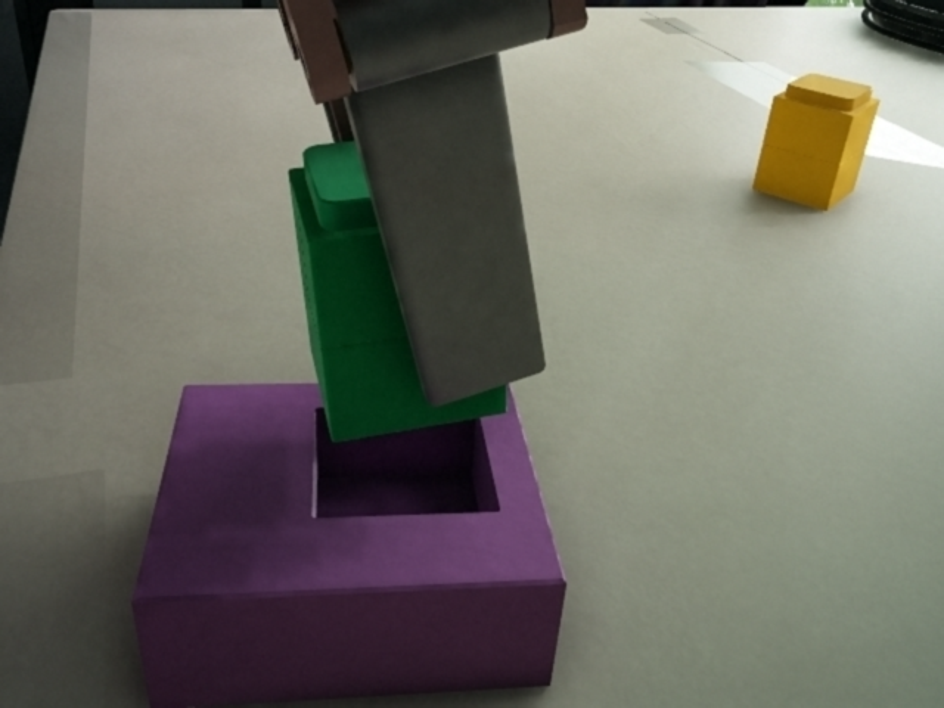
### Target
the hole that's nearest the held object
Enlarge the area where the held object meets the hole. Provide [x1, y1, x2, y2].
[170, 160, 570, 560]
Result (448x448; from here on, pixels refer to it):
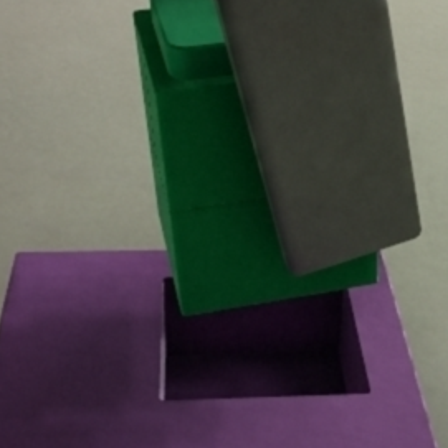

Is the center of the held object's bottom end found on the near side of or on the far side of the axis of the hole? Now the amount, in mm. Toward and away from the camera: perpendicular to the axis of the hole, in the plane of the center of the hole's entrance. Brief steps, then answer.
Lower end at (262, 246), hole at (260, 331)
Gap along the axis ≈ 13.4 mm
Pushed straight in, it lands at (260, 309)
Its miss has a component of 22.4 px to the far side
Scale that way ≈ 3.5 px/mm
Offset = 22.4 / 3.5 = 6.4 mm
Answer: far side, 6.4 mm

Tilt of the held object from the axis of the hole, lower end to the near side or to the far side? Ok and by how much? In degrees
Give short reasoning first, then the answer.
Lower end at (262, 246)
10 mm back along its center line: (259, 196)
If it were straight, that would be at (264, 196)
The difference has a component of 0.2 px to the near side
At about 3.09 px/mm, that's 0.2 / 3.09 = 0.1 mm
Its tail end leans asin(0.1 / 10) = 1° that way, so its lower end points to the far side
Answer: far side, 1°

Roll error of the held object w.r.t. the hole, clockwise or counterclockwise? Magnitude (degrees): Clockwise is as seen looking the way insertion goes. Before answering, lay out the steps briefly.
Across its lower end, its midline runs from (169, 261) to (352, 232)
Matched to the hole, that would run from (168, 254) to (355, 238)
So it's rolled about 8° counterclockwise
Answer: counterclockwise, 8°

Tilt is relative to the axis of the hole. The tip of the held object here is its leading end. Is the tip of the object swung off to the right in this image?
Yes.

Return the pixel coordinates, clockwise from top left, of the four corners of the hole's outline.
(163, 277), (344, 274), (371, 393), (159, 400)

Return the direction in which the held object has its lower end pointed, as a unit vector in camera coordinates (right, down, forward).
[0.02, 0.84, 0.54]

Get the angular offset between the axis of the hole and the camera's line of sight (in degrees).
52°

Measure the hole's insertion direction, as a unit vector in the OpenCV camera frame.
[-0.06, 0.85, 0.53]

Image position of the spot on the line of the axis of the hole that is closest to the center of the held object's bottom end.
(262, 267)

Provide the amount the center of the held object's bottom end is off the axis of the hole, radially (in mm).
6.4 mm
